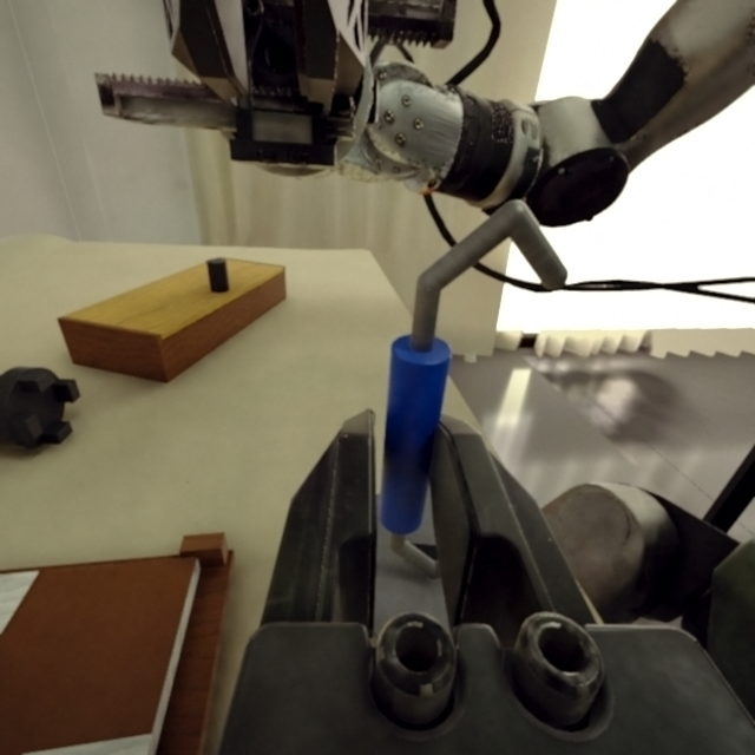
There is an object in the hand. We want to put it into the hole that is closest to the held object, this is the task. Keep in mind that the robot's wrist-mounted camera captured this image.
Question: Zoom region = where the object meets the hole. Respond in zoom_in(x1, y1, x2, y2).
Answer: zoom_in(200, 360, 540, 700)
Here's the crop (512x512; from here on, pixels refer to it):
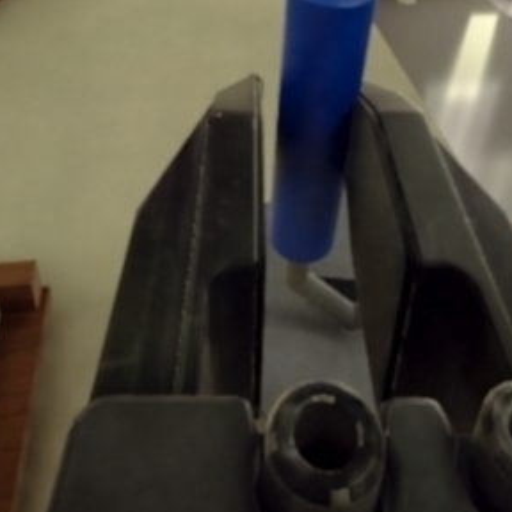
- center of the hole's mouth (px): (358,295)
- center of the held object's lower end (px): (349,324)
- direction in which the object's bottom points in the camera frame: [-0.05, 0.83, 0.56]
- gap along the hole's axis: 3.2 mm
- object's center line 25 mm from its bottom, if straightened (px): (367,247)
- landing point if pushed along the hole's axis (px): (347,333)
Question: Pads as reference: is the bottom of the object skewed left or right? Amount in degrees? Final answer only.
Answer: 0°
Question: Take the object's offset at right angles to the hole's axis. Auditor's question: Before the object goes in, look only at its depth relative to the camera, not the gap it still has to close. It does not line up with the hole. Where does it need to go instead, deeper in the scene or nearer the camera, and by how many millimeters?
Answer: Deeper in the scene, 10.3 mm
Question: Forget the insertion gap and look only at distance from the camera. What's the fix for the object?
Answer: Move it away from the camera.
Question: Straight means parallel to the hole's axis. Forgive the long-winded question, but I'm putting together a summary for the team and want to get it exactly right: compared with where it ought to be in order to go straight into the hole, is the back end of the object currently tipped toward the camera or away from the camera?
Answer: Toward
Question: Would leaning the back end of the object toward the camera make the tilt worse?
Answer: Yes
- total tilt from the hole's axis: 4°
